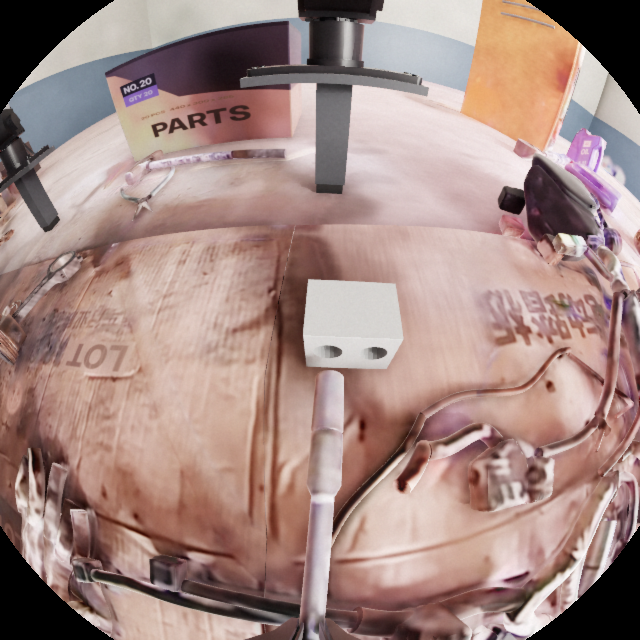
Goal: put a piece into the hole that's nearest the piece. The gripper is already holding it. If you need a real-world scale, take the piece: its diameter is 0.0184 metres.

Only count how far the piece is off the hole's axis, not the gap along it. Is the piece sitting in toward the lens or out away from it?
out

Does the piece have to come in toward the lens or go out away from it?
in

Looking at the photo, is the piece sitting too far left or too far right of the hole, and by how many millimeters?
Too far right, 2.0 mm

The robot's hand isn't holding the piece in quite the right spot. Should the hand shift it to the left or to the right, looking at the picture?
It should shift it to the left.

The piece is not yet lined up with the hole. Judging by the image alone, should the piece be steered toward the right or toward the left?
Toward the left

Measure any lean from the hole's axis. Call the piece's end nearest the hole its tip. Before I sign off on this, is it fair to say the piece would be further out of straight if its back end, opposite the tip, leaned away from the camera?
No

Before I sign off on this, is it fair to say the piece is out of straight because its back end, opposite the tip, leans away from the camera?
No

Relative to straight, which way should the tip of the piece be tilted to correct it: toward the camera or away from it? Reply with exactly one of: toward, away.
toward
